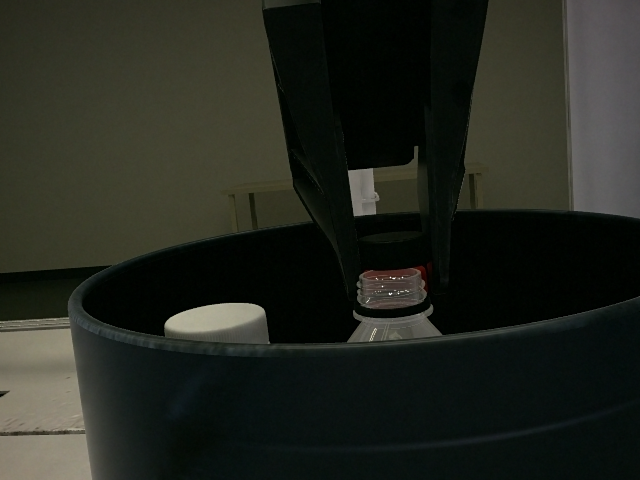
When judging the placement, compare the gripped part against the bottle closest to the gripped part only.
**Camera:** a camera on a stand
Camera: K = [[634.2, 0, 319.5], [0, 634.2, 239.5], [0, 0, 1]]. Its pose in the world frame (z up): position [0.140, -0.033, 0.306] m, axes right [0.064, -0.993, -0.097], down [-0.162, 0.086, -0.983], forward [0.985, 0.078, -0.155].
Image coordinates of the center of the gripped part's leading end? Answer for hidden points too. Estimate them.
(394, 263)

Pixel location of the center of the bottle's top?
(389, 273)

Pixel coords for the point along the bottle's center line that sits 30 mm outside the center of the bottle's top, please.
(383, 199)

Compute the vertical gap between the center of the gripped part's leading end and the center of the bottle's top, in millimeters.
1.5 mm

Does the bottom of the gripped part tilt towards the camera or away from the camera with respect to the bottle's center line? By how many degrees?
Towards, 1°

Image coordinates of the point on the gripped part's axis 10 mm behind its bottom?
(392, 239)

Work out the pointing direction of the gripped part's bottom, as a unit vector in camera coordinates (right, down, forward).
[0.10, 0.99, 0.13]

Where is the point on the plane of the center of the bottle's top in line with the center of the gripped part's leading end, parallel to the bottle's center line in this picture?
(394, 267)

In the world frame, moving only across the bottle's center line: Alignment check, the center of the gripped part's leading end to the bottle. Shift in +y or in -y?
+y

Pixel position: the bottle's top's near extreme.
(390, 280)

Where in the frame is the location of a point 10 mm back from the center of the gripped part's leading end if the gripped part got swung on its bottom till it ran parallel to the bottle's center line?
(392, 240)

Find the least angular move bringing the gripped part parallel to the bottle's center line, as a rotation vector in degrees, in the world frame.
[0, -2, 0]

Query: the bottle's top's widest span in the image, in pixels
63 px

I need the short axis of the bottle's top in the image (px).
14 px

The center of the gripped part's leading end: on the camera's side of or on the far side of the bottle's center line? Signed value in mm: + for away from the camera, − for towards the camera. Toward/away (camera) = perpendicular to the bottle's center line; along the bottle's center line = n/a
12.3

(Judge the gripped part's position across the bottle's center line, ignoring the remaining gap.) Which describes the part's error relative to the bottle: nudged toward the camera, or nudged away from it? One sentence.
It's nudged away from the camera.

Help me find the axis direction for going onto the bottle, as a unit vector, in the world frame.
[0.00, 0.00, -1.00]

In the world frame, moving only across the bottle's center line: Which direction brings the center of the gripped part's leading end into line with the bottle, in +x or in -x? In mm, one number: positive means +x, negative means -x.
-12.3
